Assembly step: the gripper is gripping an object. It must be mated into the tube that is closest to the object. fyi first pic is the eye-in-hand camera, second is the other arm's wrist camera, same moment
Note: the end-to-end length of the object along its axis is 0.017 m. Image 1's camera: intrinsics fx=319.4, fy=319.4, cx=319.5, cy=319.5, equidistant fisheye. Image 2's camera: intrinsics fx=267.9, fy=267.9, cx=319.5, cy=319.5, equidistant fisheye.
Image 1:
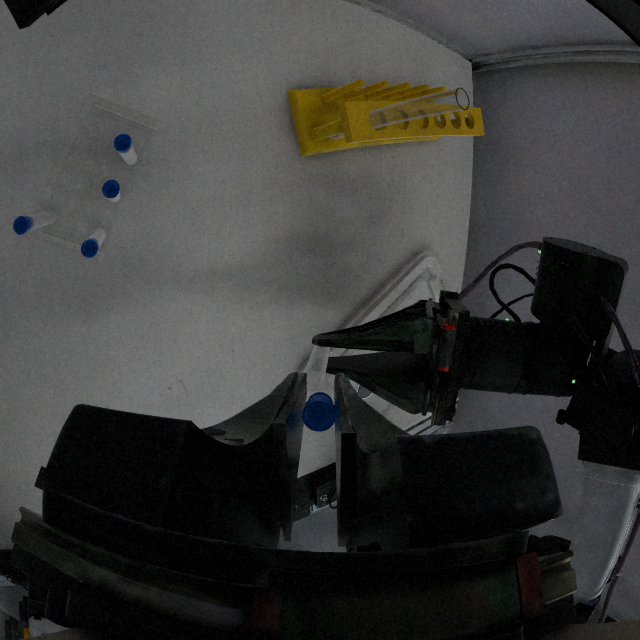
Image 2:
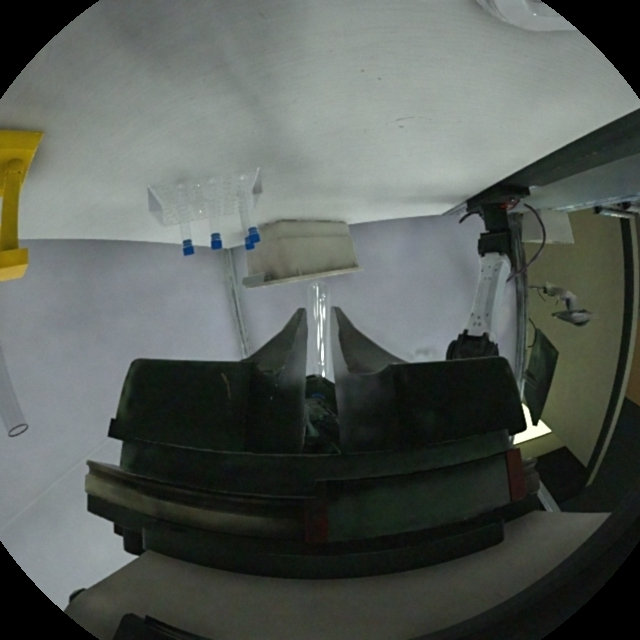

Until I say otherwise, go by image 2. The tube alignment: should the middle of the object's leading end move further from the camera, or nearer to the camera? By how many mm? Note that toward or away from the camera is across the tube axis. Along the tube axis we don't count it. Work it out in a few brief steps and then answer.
Image 2: leading end at (318, 398), tube at (321, 370)
Image 1: leading end at (320, 402), tube at (312, 381)
Let g be the gap along the axis, d the offset away from image 2's camera, and s the offset to the right in image 2
s ≈ -3.3 mm
In image 2 it looks 22.4 mm out along the axis: 0.54 g - 0.84 d - 0.01 s = 22.4
In image 1 it looks 5.7 mm across the axis (right is positive): -0.98 d + 0.19 s = 5.7
Solving: g = 31.4 mm, d = -6.5 mm
=> 6.5 mm further
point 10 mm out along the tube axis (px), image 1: (310, 388)
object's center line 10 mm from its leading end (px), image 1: (319, 410)
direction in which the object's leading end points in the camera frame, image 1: [0.04, -0.06, 1.00]
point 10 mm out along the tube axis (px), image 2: (321, 377)
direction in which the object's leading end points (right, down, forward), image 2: [0.12, -0.71, -0.69]
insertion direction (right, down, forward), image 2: [-0.02, -0.69, -0.73]
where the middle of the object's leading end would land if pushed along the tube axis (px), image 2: (316, 378)
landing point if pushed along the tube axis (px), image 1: (325, 376)
